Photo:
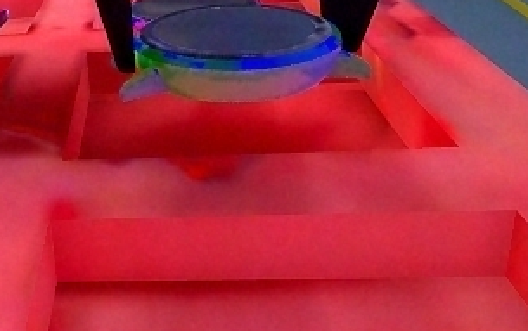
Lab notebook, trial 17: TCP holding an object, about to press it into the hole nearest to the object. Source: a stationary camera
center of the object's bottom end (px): (233, 76)
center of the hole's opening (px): (234, 90)
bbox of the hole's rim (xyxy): [60, 38, 461, 161]
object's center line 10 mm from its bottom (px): (233, 31)
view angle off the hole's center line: 68°
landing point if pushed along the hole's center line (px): (233, 84)
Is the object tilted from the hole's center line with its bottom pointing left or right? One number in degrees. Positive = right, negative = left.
0
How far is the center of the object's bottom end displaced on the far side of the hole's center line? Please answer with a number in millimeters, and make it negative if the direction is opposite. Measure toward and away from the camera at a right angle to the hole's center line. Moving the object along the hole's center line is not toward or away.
3.3
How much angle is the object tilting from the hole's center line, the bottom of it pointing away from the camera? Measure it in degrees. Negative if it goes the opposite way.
-1
